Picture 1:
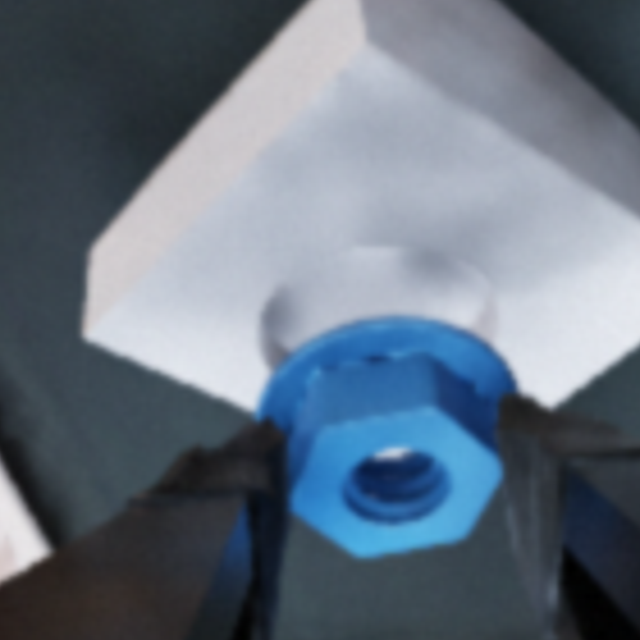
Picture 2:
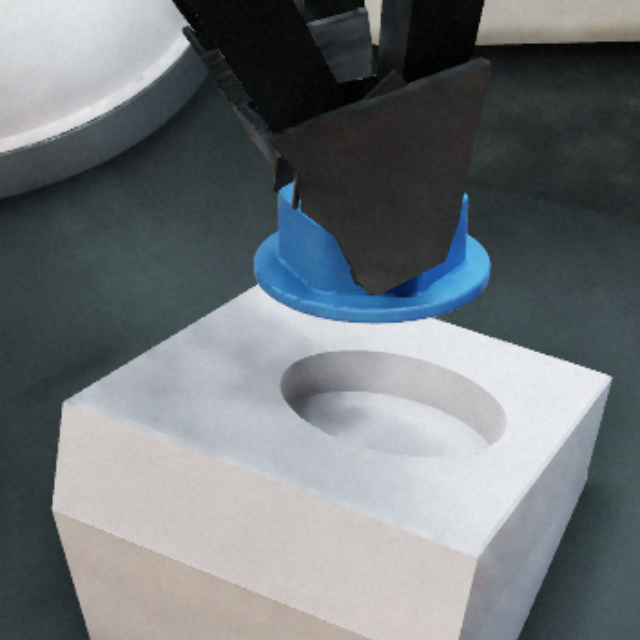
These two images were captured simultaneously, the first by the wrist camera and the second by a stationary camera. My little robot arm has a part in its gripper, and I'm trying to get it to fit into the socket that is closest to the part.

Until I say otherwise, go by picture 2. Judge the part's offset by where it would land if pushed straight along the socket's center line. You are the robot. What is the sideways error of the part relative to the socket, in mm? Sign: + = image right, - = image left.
-6.9 mm
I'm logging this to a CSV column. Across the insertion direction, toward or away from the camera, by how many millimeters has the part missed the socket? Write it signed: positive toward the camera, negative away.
4.0
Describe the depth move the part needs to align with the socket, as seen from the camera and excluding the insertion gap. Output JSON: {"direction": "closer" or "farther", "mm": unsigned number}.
{"direction": "farther", "mm": 4.0}
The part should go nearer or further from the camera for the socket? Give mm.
Further, 4.0 mm.
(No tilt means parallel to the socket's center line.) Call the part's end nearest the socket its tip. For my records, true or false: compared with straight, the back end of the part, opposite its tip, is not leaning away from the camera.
True
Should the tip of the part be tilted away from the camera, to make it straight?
No
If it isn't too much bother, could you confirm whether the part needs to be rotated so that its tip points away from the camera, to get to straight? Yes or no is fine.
No
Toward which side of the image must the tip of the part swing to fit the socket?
Left
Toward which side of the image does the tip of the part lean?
Right
